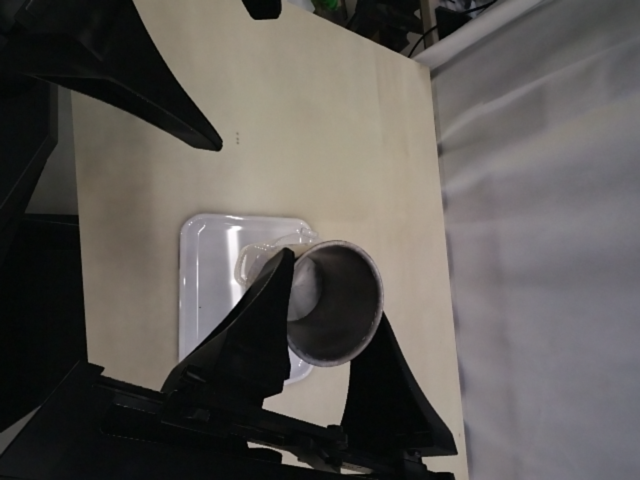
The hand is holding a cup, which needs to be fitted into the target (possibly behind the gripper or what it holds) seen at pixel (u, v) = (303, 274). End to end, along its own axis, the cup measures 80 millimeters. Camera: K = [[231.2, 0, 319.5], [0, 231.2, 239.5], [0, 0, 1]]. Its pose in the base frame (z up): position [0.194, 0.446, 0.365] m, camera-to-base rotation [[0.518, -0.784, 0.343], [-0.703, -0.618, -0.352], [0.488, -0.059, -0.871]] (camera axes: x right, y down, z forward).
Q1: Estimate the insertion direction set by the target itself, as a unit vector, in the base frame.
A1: [0.00, 0.00, -1.00]
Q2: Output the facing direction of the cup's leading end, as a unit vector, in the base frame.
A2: [0.01, 0.01, -1.00]
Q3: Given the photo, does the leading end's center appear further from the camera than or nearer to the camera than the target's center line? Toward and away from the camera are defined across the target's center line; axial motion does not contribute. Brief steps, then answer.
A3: Leading end at [286, 284], target at [303, 274]
Gap along the axis ≈ 3.9 mm
Pushed straight in, it lands at [285, 284]
Its miss has a component of 15.6 px nearer to the camera
Scale that way ≈ 1.03 px/mm
Offset = 15.6 / 1.03 = 15.1 mm
So: Nearer
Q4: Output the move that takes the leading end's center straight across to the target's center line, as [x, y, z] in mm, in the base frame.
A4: [16.4, -9.8, 0.0]
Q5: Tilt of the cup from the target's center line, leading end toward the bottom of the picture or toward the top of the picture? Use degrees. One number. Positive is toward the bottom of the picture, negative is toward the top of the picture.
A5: -1
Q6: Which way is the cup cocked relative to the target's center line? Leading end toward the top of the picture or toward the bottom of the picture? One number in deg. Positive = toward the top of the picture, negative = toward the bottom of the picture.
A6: 1
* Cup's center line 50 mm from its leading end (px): [313, 293]
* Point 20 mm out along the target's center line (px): [313, 276]
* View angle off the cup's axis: 22°
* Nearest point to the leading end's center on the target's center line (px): [305, 275]
